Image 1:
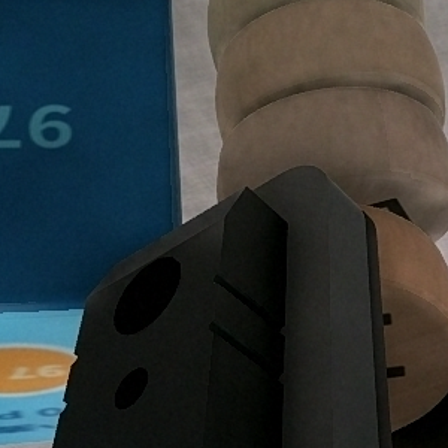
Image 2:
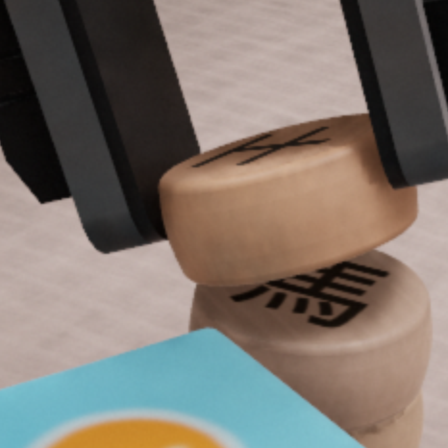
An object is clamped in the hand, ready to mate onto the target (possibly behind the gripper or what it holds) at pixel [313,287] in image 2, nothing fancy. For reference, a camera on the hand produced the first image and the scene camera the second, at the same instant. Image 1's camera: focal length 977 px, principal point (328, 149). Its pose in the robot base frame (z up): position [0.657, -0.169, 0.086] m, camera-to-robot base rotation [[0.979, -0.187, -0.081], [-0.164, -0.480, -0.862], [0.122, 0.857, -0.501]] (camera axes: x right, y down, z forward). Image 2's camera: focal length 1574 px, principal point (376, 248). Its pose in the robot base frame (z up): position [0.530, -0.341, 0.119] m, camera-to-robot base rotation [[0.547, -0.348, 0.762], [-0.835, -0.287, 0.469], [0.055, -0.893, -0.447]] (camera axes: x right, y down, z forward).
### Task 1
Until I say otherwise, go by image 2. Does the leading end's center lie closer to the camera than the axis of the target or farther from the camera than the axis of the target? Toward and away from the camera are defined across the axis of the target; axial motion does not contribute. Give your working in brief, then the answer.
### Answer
Image 2: leading end at (302, 246), target at (313, 287)
Image 1: leading end at (327, 288), target at (343, 232)
Let g be the gap along the axis, d the offset away from image 2's camera, and s the offset to the right in image 2
s ≈ -1.2 mm
In image 2 it looks 4.0 mm out along the axis: 0.88 g + 0.47 d = 4.0
In image 1 it looks -2.3 mm across the axis (right is positive): 0.77 d + 0.64 s = -2.3
Solving: g = 5.6 mm, d = -2.0 mm
Answer: Closer
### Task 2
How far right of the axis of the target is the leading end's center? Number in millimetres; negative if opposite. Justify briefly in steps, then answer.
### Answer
Leading end at (302, 246), target at (313, 287)
Gap along the axis ≈ 5.7 mm
Pushed straight on, it lands at (300, 296)
Its miss has a component of 11.8 px left
Scale that way ≈ 9.78 px/mm
Offset = 11.8 / 9.78 = 1.2 mm
Answer: -1.2
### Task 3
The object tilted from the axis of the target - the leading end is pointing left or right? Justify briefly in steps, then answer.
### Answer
Leading end at (302, 246)
10 mm back along its center line: (276, 151)
If it were straight, that would be at (306, 154)
The difference has a component of 29.9 px left
At about 10.22 px/mm, that's 29.9 / 10.22 = 2.9 mm
Its back end leans asin(2.9 / 10) = 17° that way, so its leading end points right
Answer: Right
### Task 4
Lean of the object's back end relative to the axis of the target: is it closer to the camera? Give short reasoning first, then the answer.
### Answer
If it were straight, the object would be seen about 63° from end-on
It's seen about 77° from end-on
Its back end leans 77 - 63 = 14° farther from the camera, so its leading end points closer to the camera
Answer: No
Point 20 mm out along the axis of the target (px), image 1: (371, 425)
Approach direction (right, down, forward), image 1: [-0.12, -0.86, 0.50]
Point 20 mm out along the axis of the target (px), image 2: (320, 105)
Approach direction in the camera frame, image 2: [-0.06, 0.89, 0.45]
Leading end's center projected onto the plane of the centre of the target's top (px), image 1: (321, 237)
